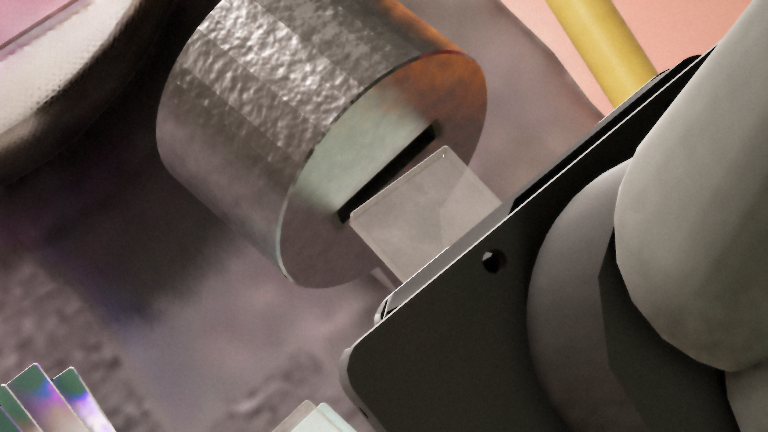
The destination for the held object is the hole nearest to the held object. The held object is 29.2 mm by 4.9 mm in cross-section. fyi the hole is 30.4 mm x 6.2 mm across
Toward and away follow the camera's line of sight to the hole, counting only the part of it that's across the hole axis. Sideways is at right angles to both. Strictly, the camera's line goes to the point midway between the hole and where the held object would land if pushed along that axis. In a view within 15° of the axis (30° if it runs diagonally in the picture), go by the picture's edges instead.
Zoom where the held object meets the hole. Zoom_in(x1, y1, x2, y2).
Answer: zoom_in(280, 80, 480, 280)
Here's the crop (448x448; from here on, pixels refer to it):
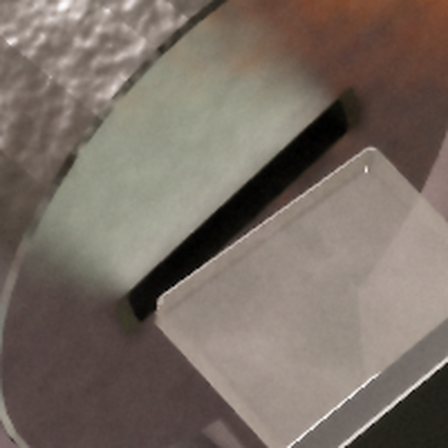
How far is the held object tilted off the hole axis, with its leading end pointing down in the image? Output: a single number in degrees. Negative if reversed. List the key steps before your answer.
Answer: Leading end at [262, 230]
10 mm back along its center line: [326, 299]
If it were straight, that would be at [330, 286]
The difference has a component of 12.4 px down in the image
At about 9.94 px/mm, that's 12.4 / 9.94 = 1.2 mm
Its tail end leans asin(1.2 / 10) = 7° that way, so its leading end points up in the image
Answer: -7
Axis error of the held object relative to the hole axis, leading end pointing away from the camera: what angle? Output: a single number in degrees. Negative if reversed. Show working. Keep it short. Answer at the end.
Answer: If it were straight, the held object would be seen about 62° from end-on
It's seen about 72° from end-on
Its tail end leans 72 - 62 = 10° away from the camera, so its leading end points towards the camera
Answer: -10
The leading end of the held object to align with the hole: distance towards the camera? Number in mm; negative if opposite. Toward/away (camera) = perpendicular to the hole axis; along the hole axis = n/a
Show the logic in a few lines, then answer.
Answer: Leading end at [262, 230], hole at [239, 211]
Gap along the axis ≈ 3.7 mm
Pushed straight in, it lands at [238, 210]
Its miss has a component of 1.6 px towards the camera
Scale that way ≈ 4.69 px/mm
Offset = 1.6 / 4.69 = 0.3 mm
Answer: -0.3
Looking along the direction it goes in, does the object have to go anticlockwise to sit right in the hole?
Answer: Yes
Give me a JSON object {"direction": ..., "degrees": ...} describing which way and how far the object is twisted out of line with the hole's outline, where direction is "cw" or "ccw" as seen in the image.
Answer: {"direction": "cw", "degrees": 9}
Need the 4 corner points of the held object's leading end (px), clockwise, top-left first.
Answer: [153, 299], [372, 141], [367, 165], [151, 321]
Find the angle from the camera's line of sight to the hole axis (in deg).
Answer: 61°
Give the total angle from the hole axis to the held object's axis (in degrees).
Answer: 12°
